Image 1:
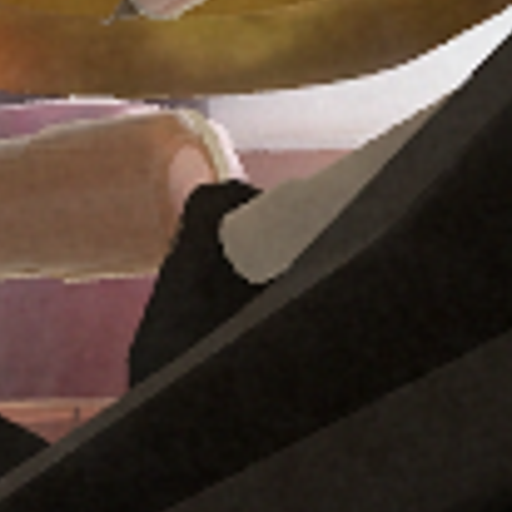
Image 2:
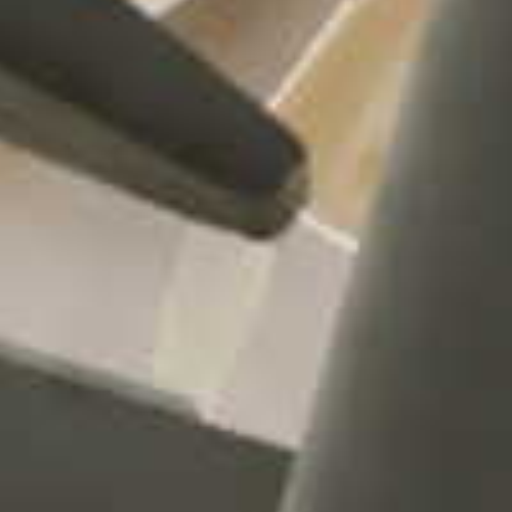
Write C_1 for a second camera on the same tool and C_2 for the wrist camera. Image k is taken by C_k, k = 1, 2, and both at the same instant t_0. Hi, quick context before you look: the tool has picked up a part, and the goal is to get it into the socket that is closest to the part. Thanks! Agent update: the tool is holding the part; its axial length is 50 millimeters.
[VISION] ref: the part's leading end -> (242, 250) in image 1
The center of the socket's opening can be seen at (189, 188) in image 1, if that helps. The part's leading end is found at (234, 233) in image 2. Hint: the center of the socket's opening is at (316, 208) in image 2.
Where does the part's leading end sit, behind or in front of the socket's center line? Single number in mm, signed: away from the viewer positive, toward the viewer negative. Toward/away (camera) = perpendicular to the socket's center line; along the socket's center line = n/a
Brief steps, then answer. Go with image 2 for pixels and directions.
Image 2: leading end at (234, 233), socket at (316, 208)
Image 1: leading end at (242, 250), socket at (189, 188)
Let g be the gap along the axis, d the offset away from image 2's camera, and s the offset to the right in image 2
s ≈ -2.5 mm
In image 2 it looks 3.0 mm out along the axis: 0.99 g + 0.1 d = 3.0
In image 1 it looks 3.9 mm across the axis (down is positive): -0.6 d - 0.8 s = 3.9
Solving: g = 3.4 mm, d = -3.2 mm
Final answer: -3.2

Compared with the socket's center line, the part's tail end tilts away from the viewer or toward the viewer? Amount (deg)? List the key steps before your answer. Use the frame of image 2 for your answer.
If it were straight, the part would be seen about 85° from end-on
It's seen about 95° from end-on
Its tail end leans 95 - 85 = 10° away from the viewer, so its leading end points toward the viewer
Final answer: 10 degrees away

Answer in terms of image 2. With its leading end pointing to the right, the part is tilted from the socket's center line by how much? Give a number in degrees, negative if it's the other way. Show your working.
Leading end at (234, 233)
10 mm back along its center line: (166, 441)
If it were straight, that would be at (113, 417)
The difference has a component of 57.7 px to the right
At about 21.93 px/mm, that's 57.7 / 21.93 = 2.6 mm
Its tail end leans asin(2.6 / 10) = 15° that way, so its leading end points to the left
Final answer: -15

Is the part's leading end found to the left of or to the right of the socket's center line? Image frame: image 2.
left
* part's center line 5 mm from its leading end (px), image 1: (309, 210)
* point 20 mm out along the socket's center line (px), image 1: (503, 132)
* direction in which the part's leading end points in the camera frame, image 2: [0.31, -0.95, 0.03]
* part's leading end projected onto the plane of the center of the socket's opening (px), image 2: (274, 172)
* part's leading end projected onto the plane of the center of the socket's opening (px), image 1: (192, 258)
